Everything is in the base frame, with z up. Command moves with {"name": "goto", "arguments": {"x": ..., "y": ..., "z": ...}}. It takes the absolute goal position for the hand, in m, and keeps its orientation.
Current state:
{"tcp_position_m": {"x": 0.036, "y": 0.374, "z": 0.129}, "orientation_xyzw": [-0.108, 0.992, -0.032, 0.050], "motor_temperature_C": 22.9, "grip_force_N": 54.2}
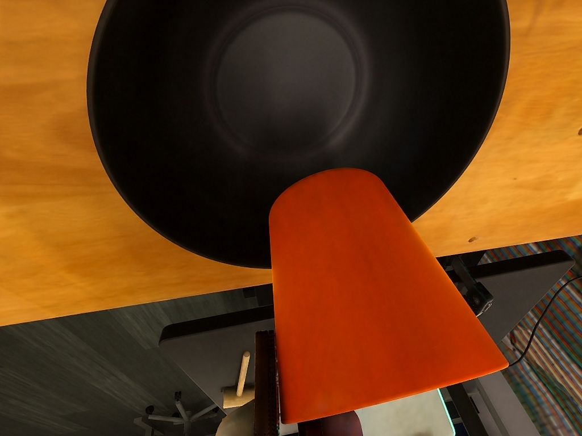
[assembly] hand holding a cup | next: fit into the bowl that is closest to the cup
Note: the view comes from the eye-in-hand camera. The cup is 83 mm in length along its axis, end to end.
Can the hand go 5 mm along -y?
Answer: {"name": "goto", "arguments": {"x": 0.036, "y": 0.369, "z": 0.129}}
